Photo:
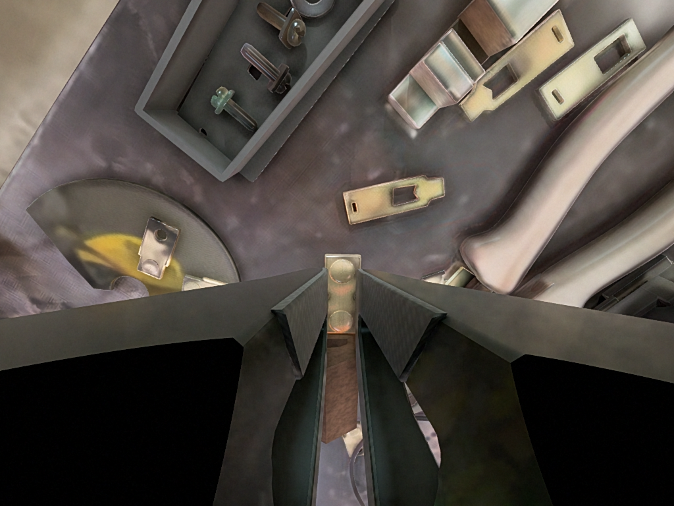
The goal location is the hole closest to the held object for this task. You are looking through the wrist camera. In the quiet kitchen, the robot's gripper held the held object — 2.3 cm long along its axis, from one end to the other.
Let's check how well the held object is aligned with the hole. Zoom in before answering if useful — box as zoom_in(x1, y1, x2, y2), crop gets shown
zoom_in(250, 220, 410, 380)
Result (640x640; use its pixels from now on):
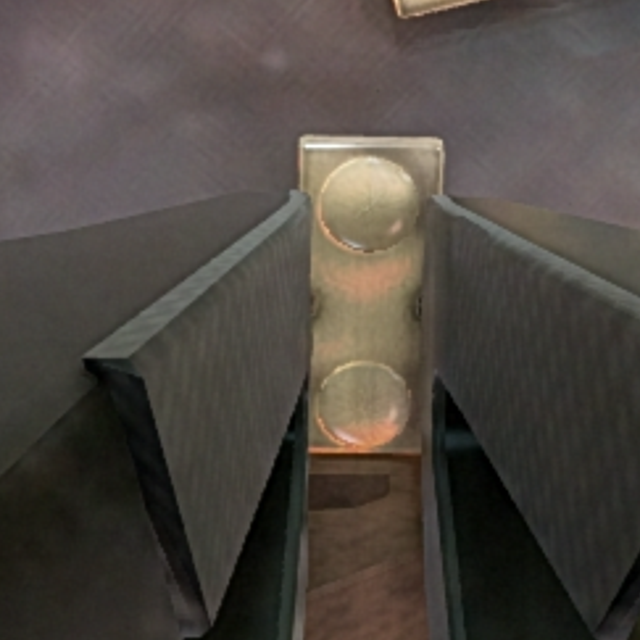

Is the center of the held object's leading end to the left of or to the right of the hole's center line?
Right

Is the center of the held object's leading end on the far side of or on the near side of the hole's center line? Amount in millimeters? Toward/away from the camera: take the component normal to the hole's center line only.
Far side, 3.4 mm

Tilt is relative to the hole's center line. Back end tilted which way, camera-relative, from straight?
Away from the camera.

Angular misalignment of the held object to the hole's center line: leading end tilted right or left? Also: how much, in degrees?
Left, 1°

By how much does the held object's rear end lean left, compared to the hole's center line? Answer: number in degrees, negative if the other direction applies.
-1
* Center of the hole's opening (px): (309, 491)
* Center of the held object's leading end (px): (362, 451)
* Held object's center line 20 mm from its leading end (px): (370, 190)
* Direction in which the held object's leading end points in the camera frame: [-0.02, 0.95, 0.30]
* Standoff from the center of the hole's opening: 0.9 mm
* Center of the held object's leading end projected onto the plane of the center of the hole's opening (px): (362, 462)
